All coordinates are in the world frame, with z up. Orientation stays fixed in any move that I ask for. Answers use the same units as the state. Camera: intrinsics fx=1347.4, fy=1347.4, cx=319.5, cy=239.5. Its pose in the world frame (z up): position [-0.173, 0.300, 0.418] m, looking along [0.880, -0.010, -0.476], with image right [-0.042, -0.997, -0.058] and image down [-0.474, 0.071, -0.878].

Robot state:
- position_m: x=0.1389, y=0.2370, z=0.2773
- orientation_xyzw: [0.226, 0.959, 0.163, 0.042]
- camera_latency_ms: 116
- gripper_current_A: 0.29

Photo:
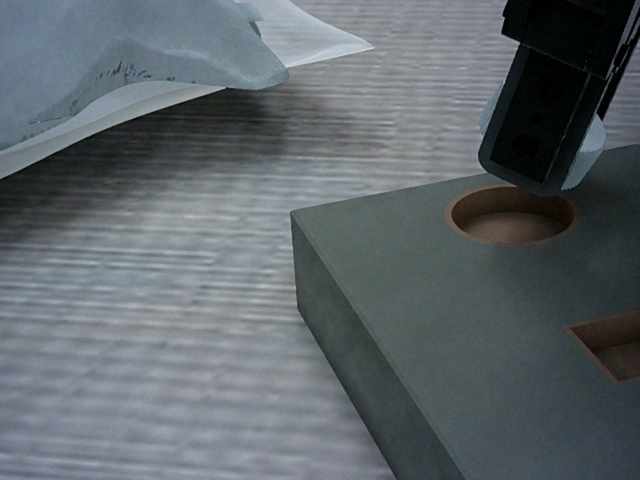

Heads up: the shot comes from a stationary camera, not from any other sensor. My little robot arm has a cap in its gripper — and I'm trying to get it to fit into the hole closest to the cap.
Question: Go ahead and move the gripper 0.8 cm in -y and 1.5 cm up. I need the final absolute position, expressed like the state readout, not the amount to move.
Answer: x=0.1389, y=0.2290, z=0.2923
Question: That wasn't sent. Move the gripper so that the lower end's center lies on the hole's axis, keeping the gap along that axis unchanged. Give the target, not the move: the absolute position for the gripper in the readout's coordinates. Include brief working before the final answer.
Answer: Now at x=0.1389, y=0.2370, z=0.2773
Move by x=-0.0048, y=0.0053, z=0.0000
x: 0.1389 - 0.0048 = 0.1341
y: 0.2370 + 0.0053 = 0.2423
z: 0.2773 + 0.0000 = 0.2773
Final answer: x=0.1341, y=0.2423, z=0.2773
